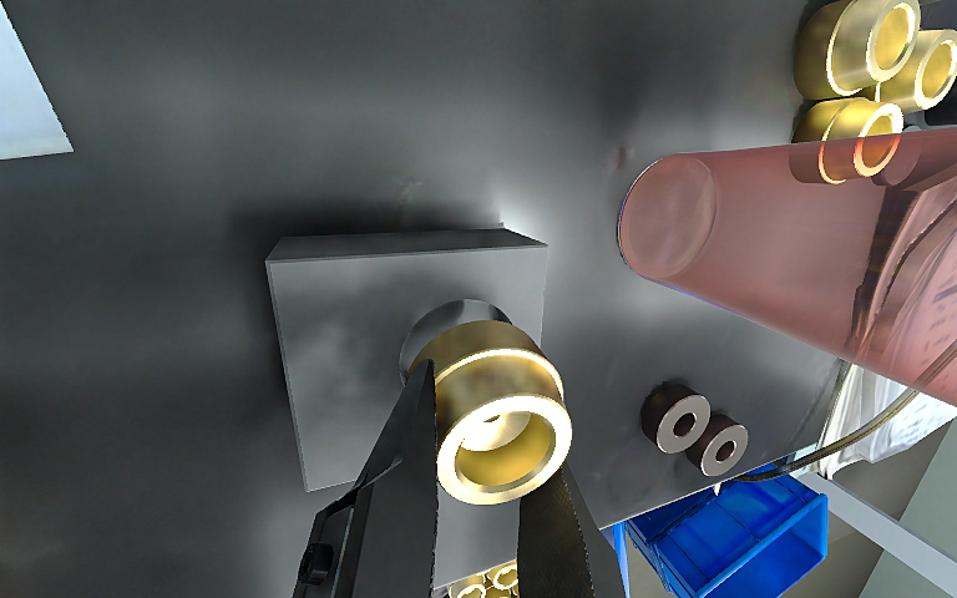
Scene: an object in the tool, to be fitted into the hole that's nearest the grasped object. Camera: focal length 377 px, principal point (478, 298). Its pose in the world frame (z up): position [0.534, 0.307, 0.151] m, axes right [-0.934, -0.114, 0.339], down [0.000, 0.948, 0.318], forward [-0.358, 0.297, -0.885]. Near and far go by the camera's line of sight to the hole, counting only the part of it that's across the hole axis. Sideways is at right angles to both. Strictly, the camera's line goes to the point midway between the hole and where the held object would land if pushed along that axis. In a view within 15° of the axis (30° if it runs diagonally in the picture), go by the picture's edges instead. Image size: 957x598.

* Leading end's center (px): (476, 381)
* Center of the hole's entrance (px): (461, 358)
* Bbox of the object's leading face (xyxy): [404, 318, 541, 436]
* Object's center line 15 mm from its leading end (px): (491, 417)
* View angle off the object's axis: 39.6°
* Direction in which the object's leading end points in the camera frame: [-0.26, -0.41, 0.88]
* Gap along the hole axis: 19.2 mm
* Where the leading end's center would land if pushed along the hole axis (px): (456, 352)
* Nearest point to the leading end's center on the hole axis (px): (481, 388)
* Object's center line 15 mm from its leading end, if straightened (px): (496, 412)

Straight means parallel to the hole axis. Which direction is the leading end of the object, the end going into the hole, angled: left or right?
right

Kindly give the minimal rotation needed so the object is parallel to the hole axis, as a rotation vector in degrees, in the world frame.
[5, -4, 0]

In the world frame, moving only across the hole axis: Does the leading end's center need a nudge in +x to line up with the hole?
No

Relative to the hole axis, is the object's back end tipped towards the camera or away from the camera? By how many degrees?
2.2° away

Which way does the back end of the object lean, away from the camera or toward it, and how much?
Away from the camera, 2.2 degrees.

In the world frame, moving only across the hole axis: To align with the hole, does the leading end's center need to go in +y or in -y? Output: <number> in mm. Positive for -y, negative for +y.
-2.3

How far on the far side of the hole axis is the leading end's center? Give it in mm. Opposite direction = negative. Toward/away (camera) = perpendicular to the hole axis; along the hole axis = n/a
-3.0

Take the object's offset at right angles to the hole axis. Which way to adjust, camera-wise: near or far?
Far.
